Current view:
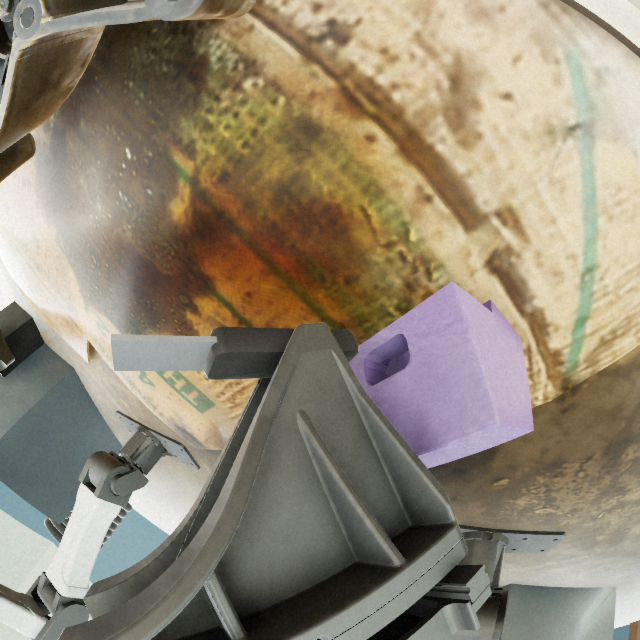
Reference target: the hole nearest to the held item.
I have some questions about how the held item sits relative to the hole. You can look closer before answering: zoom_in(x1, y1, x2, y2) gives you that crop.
zoom_in(170, 190, 450, 470)
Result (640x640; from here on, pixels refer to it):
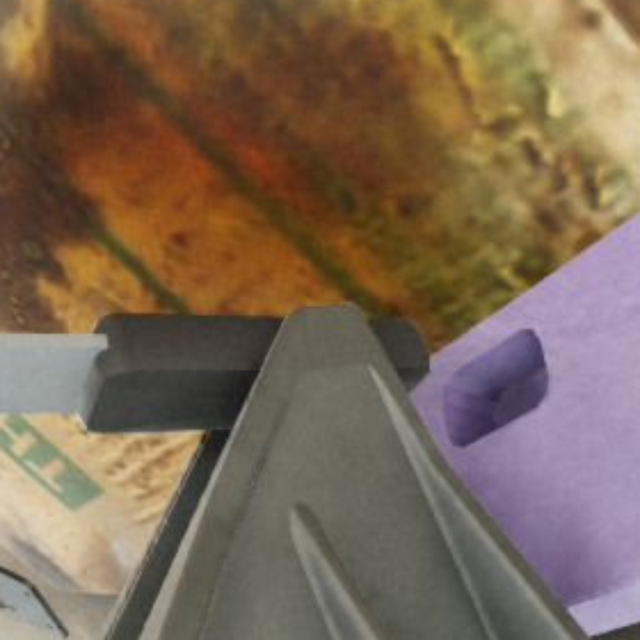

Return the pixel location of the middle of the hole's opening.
[492, 389]

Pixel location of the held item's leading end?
[404, 371]

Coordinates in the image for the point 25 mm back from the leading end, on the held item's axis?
[278, 374]

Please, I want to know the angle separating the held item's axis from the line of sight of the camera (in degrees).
52 degrees

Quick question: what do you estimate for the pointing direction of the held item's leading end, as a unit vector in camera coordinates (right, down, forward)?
[0.84, 0.04, 0.55]

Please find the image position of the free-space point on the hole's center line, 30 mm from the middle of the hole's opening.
[357, 340]

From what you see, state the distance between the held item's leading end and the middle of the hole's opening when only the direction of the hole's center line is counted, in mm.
12.6 mm

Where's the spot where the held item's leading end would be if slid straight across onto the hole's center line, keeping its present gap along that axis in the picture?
[440, 370]

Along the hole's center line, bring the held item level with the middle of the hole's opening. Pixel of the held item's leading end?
[455, 388]

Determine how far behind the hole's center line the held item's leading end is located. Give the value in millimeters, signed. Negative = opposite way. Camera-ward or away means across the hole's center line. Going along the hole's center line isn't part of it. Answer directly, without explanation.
+9.3

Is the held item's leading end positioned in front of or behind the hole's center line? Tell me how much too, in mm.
behind, 9.3 mm

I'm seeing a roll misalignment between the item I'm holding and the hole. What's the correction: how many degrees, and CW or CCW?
4° CW

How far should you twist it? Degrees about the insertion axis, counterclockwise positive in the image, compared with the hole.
-4

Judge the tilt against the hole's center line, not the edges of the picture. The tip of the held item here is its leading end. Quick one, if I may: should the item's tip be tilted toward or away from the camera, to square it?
Toward

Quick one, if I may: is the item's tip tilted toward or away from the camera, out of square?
Away

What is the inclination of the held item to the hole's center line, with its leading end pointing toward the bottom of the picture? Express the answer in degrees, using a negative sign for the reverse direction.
-16

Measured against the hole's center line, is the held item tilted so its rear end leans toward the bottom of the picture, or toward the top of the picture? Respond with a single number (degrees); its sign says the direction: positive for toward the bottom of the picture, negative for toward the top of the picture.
+16
